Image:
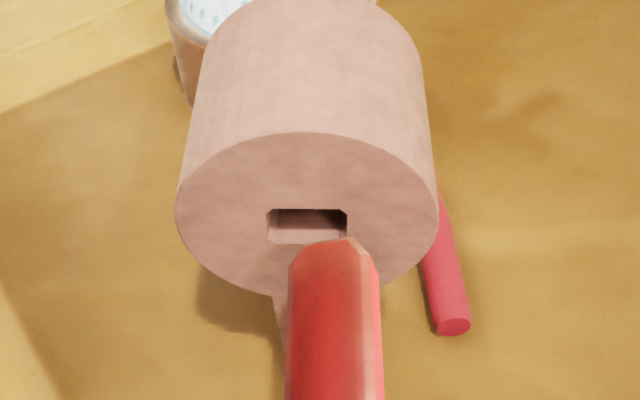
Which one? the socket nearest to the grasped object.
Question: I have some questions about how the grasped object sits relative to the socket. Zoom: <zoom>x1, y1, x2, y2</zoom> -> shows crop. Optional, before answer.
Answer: <zoom>120, 70, 450, 400</zoom>
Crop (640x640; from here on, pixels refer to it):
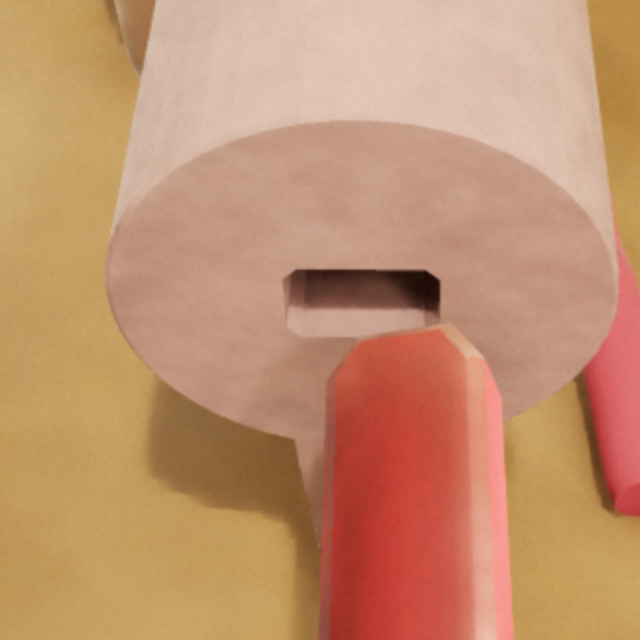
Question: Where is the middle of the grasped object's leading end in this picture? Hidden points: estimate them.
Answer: (414, 349)
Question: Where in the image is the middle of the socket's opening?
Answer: (362, 304)
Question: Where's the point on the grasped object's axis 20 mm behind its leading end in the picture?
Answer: (414, 486)
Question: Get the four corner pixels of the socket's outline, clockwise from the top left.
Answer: (281, 269), (441, 270), (438, 338), (287, 336)
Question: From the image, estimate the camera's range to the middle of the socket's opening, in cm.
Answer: 20.3 cm
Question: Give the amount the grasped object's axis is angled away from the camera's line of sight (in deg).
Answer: 58
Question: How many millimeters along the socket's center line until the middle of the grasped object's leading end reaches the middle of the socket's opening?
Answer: 12 mm
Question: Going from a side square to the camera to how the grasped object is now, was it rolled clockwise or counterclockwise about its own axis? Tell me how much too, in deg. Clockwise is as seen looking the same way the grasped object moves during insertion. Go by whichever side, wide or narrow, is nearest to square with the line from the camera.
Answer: 15° counterclockwise
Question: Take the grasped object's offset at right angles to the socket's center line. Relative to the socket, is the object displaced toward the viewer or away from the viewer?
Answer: Toward the viewer
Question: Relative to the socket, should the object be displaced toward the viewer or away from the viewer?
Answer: Away from the viewer
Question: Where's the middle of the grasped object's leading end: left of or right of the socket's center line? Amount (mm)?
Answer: 7 mm right
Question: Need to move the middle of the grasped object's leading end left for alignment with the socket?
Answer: yes
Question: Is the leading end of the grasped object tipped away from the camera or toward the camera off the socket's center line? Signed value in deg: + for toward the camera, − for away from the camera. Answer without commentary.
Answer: 6
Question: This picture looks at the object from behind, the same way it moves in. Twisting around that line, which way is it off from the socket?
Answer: Counterclockwise.
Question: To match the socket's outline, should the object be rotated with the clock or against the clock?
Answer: with
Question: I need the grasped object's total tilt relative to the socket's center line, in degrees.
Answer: 6
